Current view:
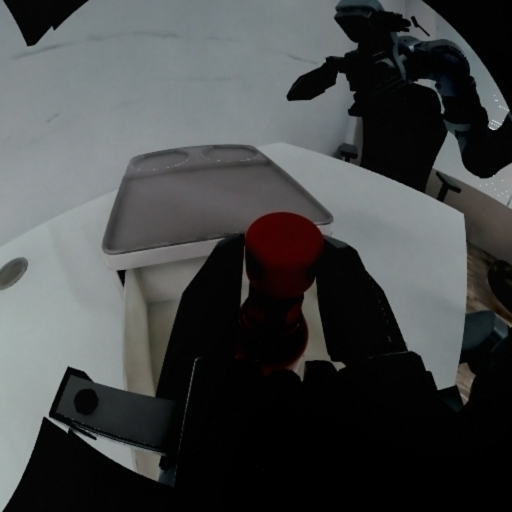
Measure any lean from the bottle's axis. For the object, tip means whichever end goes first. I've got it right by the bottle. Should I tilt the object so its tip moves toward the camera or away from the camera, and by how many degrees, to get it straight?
Tip toward the camera, 11°
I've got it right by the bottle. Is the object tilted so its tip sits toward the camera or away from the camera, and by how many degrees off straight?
Tip away from the camera, 11°
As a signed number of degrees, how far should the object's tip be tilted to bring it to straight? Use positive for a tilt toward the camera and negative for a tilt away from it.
+11°
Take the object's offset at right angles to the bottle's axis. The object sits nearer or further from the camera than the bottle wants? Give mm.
Further, 6.1 mm.
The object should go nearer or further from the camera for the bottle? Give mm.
Nearer, 6.1 mm.
